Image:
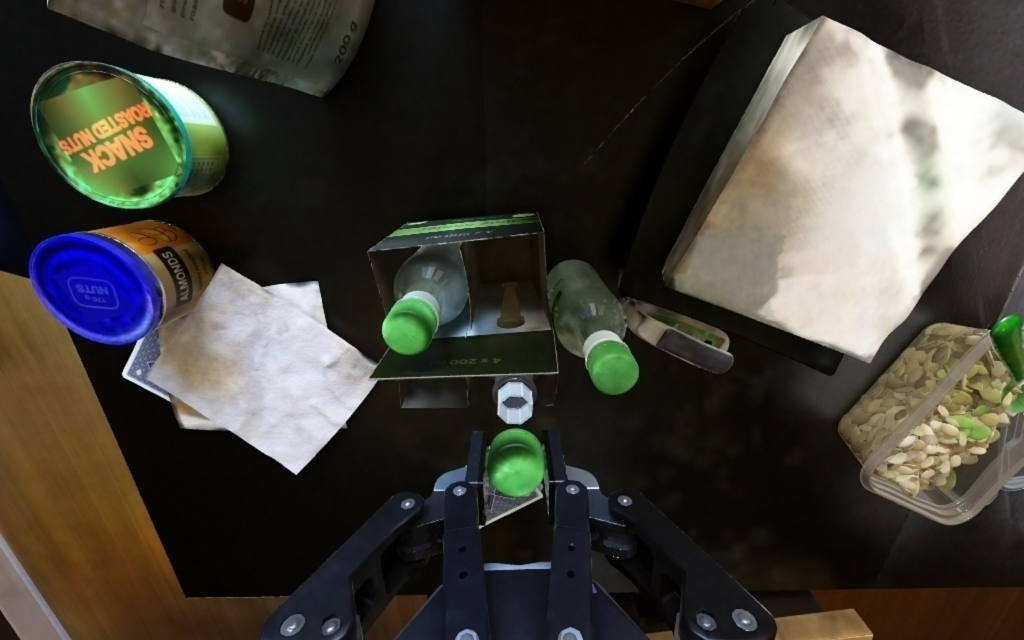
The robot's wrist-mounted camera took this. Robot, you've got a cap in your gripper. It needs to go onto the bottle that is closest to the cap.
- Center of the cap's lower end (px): [515, 454]
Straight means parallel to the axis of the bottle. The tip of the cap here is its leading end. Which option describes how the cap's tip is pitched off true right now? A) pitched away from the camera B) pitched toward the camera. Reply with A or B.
A
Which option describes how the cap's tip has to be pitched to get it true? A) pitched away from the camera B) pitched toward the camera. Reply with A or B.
B
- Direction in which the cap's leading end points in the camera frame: [0.00, -0.11, 0.99]
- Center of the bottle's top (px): [515, 409]
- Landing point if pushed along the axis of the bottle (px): [514, 412]
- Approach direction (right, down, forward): [-0.01, -0.37, 0.93]
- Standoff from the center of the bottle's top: 34.6 mm
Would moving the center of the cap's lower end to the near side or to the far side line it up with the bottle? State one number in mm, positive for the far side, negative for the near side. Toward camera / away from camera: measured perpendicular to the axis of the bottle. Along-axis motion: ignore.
-1.8
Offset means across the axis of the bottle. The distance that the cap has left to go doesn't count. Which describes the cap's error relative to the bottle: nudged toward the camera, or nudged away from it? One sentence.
It's nudged away from the camera.
